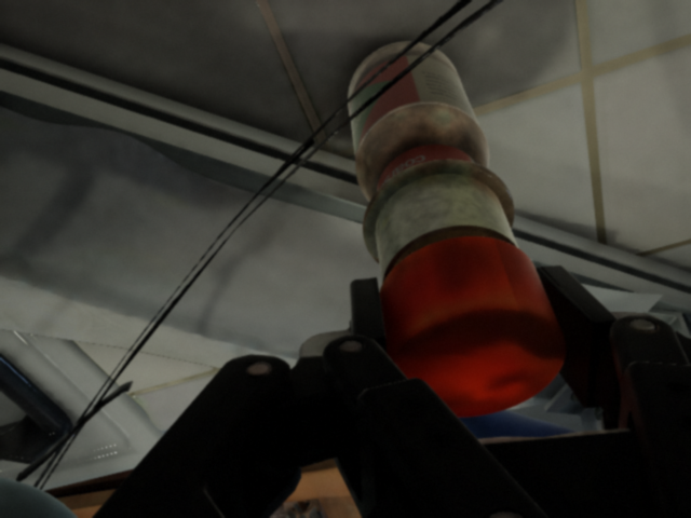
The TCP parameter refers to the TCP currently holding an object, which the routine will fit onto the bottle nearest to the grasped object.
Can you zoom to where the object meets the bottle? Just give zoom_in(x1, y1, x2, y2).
zoom_in(320, 210, 620, 510)
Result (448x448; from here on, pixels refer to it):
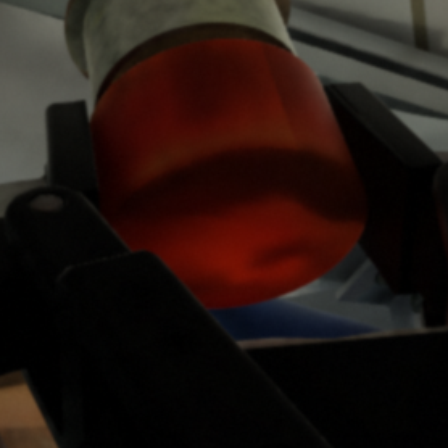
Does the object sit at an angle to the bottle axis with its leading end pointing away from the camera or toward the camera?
Toward
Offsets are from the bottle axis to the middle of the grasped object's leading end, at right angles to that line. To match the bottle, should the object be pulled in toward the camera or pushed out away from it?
Pulled in
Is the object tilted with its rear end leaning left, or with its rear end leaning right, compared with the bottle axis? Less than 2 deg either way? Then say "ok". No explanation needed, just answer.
ok
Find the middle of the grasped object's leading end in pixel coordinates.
(205,126)
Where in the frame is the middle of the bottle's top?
(199,105)
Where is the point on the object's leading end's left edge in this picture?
(90,155)
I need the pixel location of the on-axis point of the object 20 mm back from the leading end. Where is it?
(229,215)
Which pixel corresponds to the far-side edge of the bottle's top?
(217,173)
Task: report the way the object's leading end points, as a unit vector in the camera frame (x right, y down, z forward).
[-0.06, -0.68, 0.73]
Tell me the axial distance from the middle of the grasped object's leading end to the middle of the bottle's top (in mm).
2.2 mm
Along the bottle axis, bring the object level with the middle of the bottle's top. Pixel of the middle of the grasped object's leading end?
(203,118)
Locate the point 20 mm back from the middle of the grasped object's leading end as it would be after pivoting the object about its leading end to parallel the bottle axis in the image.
(228,212)
